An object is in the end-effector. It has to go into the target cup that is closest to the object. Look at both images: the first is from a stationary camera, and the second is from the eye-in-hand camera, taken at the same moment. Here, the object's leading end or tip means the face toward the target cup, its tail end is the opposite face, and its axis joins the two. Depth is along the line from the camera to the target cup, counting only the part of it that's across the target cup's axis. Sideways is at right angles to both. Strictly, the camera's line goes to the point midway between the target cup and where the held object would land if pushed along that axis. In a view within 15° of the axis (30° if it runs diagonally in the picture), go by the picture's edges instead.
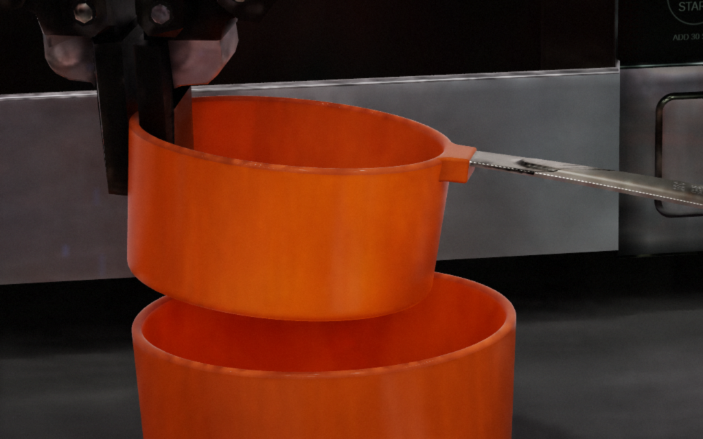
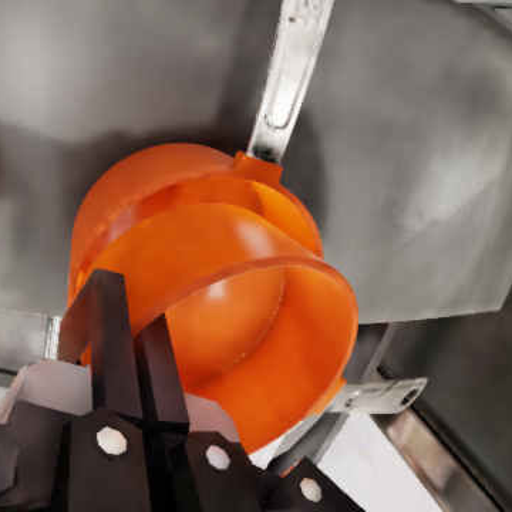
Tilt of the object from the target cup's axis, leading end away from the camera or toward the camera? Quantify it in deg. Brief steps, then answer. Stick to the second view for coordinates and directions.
If it were straight, the object would be seen about 38° from end-on
It's seen about 43° from end-on
Its tail end leans 43 - 38 = 5° away from the camera, so its leading end points toward the camera
Final answer: toward, 5°

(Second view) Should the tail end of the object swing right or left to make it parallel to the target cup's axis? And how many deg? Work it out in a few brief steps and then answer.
Leading end at (186, 309)
30 mm back along its center line: (229, 377)
If it were straight, that would be at (217, 376)
The difference has a component of 10.0 px right
At about 4.11 px/mm, that's 10.0 / 4.11 = 2.4 mm
Its tail end leans asin(2.4 / 30) = 5° that way, so its leading end points left
Final answer: left, 5°

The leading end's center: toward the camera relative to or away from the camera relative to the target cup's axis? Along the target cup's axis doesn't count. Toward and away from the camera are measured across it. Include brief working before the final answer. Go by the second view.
The second view: leading end at (186, 309), target cup at (205, 300)
The first view: leading end at (279, 275), target cup at (323, 314)
Let g be the gap along the axis, d the offset away from the second view's camera, and s the offset to the right in the second view
s ≈ -6.5 mm
In the second view it looks -0.3 mm out along the axis: 0.61 g + 0.79 d + 0.03 s = -0.3
In the first view it looks 9.4 mm out along the axis: 0.96 g - 0.21 d + 0.19 s = 9.4
Solving: g = 9.5 mm, d = -7.4 mm
Final answer: toward
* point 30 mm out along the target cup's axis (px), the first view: (319, 188)
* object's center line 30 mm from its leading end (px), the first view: (290, 149)
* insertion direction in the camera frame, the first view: [0.03, 0.97, 0.24]
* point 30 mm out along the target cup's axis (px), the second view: (237, 358)
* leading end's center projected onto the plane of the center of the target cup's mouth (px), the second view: (179, 293)
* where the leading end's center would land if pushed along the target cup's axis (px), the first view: (281, 314)

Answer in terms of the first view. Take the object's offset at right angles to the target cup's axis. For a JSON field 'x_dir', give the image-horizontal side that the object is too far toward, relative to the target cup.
left

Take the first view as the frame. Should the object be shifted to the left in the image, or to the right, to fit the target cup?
It should be shifted to the right.

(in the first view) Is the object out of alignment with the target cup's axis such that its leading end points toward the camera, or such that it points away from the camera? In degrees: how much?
away, 1°

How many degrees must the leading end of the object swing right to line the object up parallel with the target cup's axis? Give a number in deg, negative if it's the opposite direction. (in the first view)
+7

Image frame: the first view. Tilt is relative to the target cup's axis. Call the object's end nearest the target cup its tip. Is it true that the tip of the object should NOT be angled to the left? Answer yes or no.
yes

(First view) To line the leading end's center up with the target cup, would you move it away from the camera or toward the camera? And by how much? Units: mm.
toward, 1.4 mm

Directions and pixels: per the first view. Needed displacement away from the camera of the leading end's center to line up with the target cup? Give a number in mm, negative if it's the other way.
-1.4
